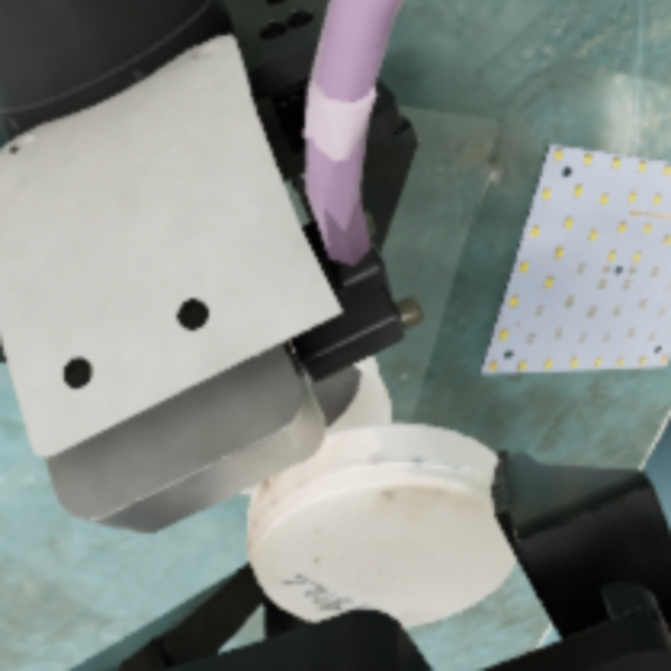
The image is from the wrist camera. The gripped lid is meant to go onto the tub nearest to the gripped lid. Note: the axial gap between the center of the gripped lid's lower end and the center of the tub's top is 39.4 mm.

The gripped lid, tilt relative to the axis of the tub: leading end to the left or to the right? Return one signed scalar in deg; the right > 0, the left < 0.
13

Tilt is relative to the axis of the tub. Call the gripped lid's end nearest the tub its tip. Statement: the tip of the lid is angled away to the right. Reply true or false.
true

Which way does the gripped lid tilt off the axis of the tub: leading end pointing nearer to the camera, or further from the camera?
Nearer

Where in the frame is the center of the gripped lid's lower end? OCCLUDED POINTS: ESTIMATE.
[382, 512]

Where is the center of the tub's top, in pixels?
[298, 430]

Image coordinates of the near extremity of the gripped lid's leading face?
[350, 425]

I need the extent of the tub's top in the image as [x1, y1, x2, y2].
[201, 350, 390, 500]

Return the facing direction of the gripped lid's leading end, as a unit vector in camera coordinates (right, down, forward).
[-0.15, -0.60, 0.79]

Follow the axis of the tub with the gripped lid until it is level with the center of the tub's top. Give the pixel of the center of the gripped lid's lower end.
[338, 409]
